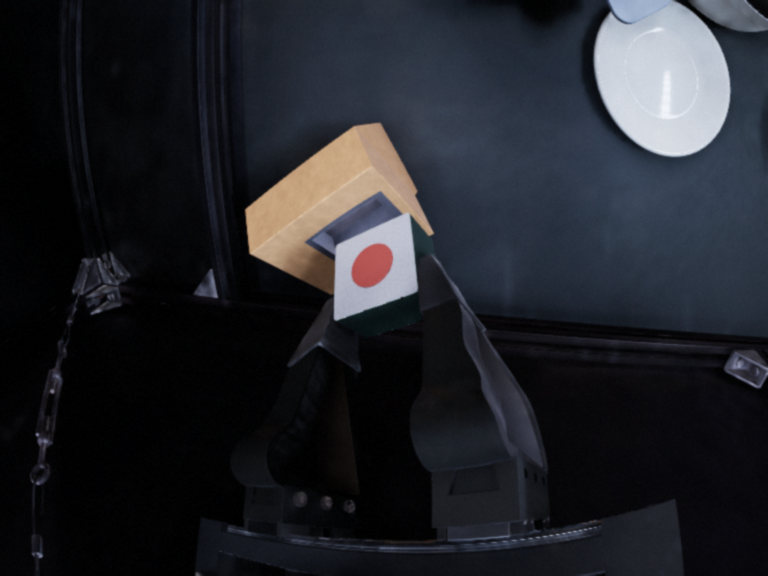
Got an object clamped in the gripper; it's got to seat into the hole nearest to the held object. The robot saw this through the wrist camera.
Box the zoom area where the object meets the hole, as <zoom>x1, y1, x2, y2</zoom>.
<zoom>270, 90, 510, 330</zoom>
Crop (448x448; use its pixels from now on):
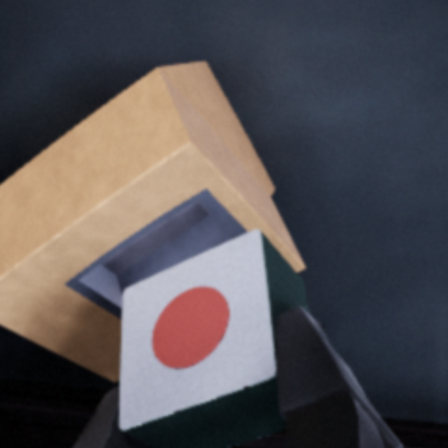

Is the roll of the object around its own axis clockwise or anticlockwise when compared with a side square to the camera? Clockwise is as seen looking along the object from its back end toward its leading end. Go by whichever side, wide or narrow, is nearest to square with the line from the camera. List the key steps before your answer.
Across its leading end, its midline runs from (148,310) to (282,252)
Square to the camera, that would run from (134,288) to (291,278)
So it's rolled about 30° anticlockwise
Answer: anticlockwise

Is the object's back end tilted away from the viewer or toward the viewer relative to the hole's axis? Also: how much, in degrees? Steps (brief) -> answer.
If it were straight, the object would be seen about 54° from end-on
It's seen about 51° from end-on
Its back end leans 54 - 51 = 3° toward the viewer, so its leading end points away from the viewer
Answer: toward, 3°

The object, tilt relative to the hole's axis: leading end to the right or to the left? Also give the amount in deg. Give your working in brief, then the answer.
Leading end at (212,282)
30 mm back along its center line: (220,399)
If it were straight, that would be at (256,395)
The difference has a component of 35.1 px to the left
At about 4.93 px/mm, that's 35.1 / 4.93 = 7.1 mm
Its back end leans asin(7.1 / 30) = 14° that way, so its leading end points to the right
Answer: right, 14°

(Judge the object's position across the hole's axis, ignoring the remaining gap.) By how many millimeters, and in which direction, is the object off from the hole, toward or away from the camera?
9.3 mm toward the camera

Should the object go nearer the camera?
No

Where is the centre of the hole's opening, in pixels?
(159,259)

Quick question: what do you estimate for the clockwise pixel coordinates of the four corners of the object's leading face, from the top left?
(122,289), (260,226), (303,276), (173,330)

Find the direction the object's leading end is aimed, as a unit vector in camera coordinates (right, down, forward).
[-0.05, -0.85, 0.52]

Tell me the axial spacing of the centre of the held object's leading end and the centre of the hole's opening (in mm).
19.0 mm

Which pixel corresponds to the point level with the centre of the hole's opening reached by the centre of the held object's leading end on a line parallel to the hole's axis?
(189,223)

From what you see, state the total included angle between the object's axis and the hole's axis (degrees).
14°
